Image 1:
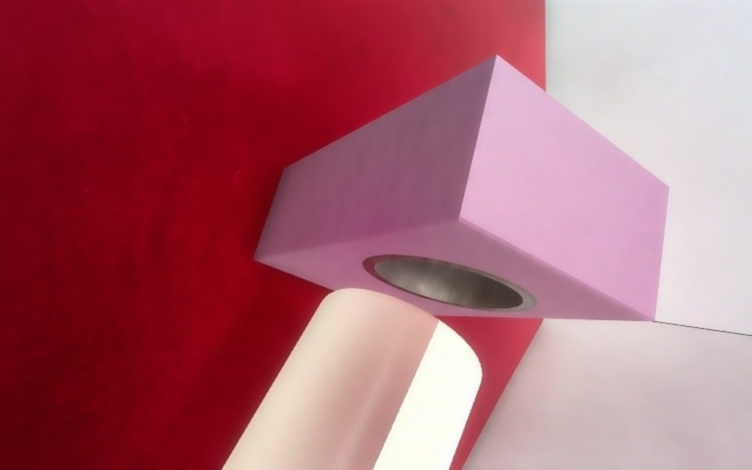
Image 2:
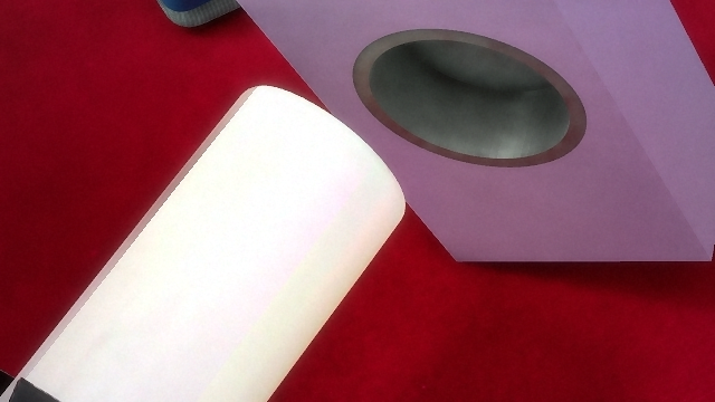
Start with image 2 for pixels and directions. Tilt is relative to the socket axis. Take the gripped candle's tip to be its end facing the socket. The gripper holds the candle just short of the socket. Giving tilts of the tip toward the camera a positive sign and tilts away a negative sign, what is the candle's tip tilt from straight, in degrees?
+6°
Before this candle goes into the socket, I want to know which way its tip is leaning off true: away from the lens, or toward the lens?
Toward the lens
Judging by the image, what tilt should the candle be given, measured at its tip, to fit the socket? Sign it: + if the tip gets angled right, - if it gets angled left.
-18°
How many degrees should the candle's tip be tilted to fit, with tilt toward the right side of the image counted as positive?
-18°
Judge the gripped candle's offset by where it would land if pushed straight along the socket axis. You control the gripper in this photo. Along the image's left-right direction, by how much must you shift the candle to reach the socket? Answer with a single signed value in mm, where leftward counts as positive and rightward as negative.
-29.9 mm
